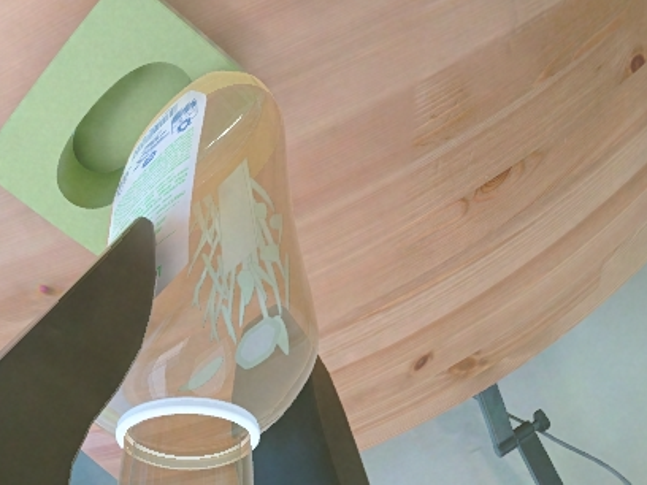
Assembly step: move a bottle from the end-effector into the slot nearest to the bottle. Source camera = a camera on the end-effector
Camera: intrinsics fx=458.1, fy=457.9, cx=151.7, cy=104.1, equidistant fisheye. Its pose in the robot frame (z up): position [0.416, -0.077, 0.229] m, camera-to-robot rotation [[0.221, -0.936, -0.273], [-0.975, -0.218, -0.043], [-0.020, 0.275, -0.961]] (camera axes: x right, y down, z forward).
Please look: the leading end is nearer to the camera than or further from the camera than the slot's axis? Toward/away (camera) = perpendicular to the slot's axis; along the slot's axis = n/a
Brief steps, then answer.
Leading end at (193, 138), slot at (123, 140)
Gap along the axis ≈ 5.4 mm
Pushed straight in, it lands at (192, 134)
Its miss has a component of 7.6 px nearer to the camera
Scale that way ≈ 2.24 px/mm
Offset = 7.6 / 2.24 = 3.4 mm
=> nearer
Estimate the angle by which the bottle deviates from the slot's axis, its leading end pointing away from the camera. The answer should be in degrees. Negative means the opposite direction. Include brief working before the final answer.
If it were straight, the bottle would be seen about 21° from end-on
It's seen about 24° from end-on
Its tail end leans 24 - 21 = 3° further from the camera, so its leading end points nearer to the camera
=> -3
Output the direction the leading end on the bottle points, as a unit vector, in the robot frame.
[0.08, -0.04, -1.00]
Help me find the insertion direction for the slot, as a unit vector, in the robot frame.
[0.00, 0.00, -1.00]
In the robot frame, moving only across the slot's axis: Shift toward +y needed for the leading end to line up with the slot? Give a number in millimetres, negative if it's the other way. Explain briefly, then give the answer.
Move to the right ≈ -29.0 mm, along [0.20, -0.98, 0.00]
Move further from the camera ≈ 3.4 mm, along [-0.98, -0.20, 0.00]
y: -29.0 × -0.98 + 3.4 × -0.2 = 27.7 mm
=> 27.7
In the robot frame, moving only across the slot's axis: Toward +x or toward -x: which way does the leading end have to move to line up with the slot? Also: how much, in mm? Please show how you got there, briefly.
Move to the right ≈ -29.0 mm, along [0.20, -0.98, 0.00]
Move further from the camera ≈ 3.4 mm, along [-0.98, -0.20, 0.00]
x: -29.0 × 0.2 + 3.4 × -0.98 = -9.1 mm
=> 9.1 mm -x
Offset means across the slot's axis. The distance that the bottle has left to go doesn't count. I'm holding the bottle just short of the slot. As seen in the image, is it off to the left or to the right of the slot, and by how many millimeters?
To the right, 29.0 mm
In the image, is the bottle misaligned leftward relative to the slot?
No
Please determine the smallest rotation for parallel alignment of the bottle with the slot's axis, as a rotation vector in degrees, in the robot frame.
[2, 5, 0]
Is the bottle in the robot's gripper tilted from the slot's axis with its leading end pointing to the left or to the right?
right
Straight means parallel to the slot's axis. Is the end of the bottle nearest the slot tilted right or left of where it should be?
right
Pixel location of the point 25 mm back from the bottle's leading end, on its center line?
(193, 167)
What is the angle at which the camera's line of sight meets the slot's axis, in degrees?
21
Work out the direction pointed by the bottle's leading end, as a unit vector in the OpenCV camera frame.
[0.07, -0.34, 0.94]
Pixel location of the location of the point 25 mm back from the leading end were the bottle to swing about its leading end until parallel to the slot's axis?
(197, 163)
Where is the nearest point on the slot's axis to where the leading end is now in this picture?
(121, 144)
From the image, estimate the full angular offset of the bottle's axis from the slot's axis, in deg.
5
